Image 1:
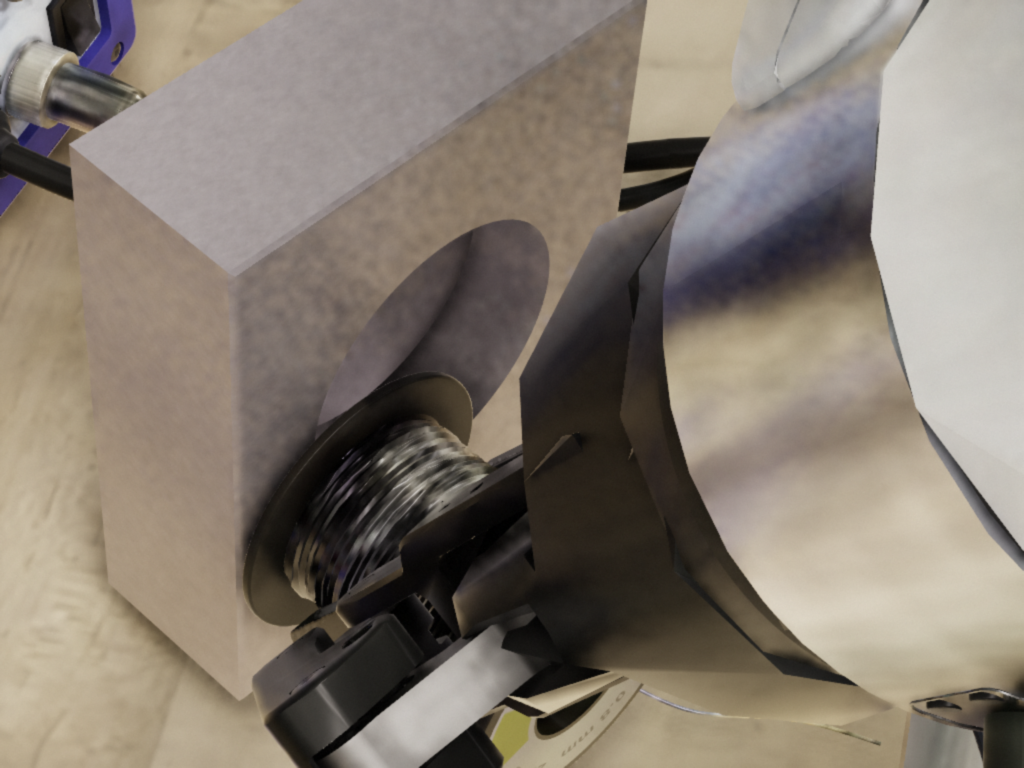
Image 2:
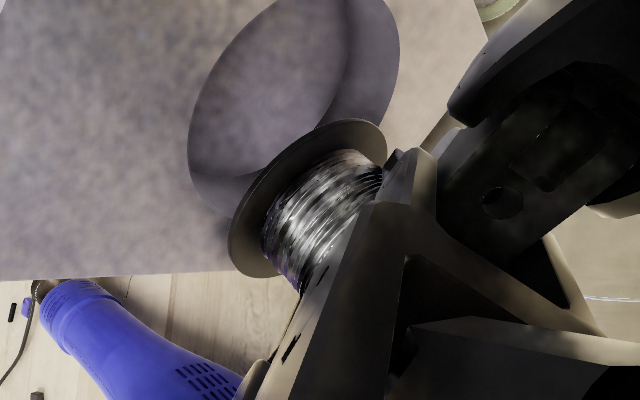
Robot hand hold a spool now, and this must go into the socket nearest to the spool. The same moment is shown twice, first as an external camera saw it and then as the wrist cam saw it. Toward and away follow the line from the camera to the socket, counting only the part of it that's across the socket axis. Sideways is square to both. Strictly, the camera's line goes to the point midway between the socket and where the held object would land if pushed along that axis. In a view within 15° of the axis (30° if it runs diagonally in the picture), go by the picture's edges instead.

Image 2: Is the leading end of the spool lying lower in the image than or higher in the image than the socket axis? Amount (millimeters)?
Lower, 14.5 mm

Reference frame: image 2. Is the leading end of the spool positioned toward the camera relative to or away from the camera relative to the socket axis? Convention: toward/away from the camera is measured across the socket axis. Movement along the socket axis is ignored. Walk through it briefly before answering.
Image 2: leading end at (312, 203), socket at (308, 121)
Image 1: leading end at (356, 497), socket at (435, 359)
Let g be the gap along the axis, d the offset away from image 2's camera, and s the offset downward in image 2
s ≈ 14.5 mm
In image 2 it looks 15.5 mm out along the axis: 0.79 g + 0.61 d - 0.06 s = 15.5
In image 1 it looks 28.1 mm across the axis (down is positive): 0.72 d + 0.7 s = 28.1
Solving: g = 1.5 mm, d = 24.9 mm
Answer: Away

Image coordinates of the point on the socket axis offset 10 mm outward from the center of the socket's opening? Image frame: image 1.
(475, 390)

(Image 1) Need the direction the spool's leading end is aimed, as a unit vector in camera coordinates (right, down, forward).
[-0.71, -0.56, 0.41]

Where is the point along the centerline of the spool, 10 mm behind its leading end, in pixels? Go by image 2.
(335, 226)

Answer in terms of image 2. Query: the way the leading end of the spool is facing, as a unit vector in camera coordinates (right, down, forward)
[-0.62, -0.61, 0.48]

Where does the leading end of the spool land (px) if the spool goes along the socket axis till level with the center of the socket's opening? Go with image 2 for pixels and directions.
(310, 200)

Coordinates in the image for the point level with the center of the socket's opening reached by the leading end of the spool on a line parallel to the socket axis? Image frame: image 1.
(351, 493)
